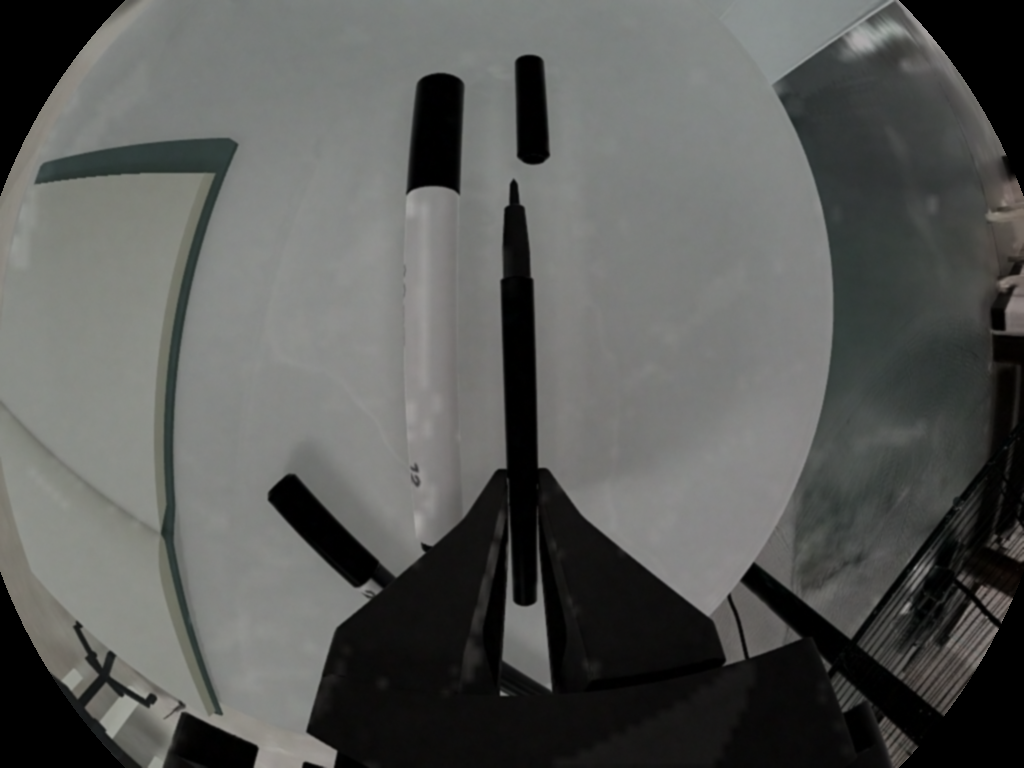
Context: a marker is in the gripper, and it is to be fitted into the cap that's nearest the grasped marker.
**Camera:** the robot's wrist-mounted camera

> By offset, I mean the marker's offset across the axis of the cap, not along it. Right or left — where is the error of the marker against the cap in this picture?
Left

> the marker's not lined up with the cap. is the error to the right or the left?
to the left

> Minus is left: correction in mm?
6.2 mm
